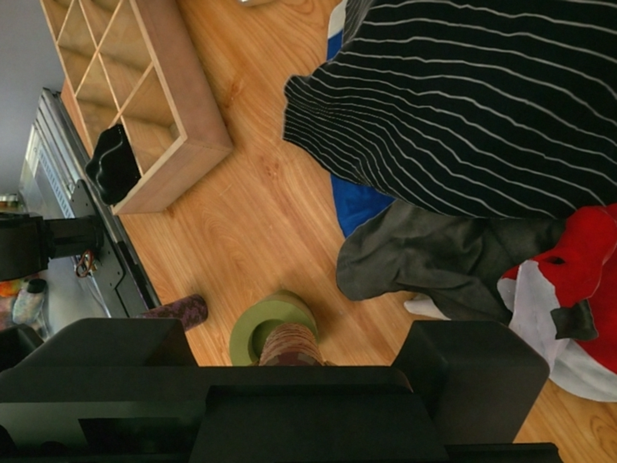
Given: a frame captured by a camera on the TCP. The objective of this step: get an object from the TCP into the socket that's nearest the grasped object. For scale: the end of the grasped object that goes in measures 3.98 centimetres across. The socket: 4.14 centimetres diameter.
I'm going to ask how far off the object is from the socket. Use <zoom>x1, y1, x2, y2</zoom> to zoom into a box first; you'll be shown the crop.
<zoom>220, 250, 390, 420</zoom>
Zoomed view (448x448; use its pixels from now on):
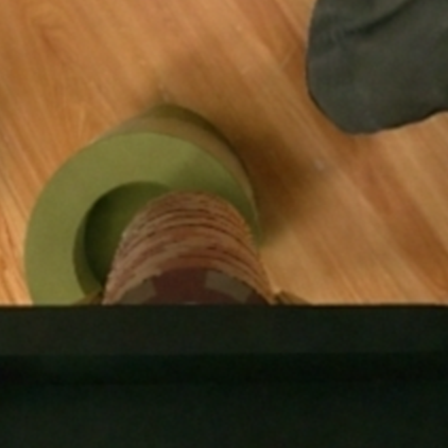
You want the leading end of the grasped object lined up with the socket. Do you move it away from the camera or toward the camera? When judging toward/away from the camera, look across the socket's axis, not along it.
away
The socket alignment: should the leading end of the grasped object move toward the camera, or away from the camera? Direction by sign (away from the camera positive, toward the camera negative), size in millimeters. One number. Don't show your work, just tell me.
+4.6
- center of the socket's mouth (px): [141, 252]
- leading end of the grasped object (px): [186, 261]
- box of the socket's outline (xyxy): [72, 180, 209, 326]
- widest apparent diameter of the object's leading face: 147 px
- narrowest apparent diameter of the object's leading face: 137 px
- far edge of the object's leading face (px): [165, 333]
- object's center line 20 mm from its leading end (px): [187, 287]
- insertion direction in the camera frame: [0.00, 0.13, 0.99]
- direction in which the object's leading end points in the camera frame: [-0.08, 0.15, 0.99]
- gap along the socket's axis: 9.0 mm
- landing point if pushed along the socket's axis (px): [189, 250]
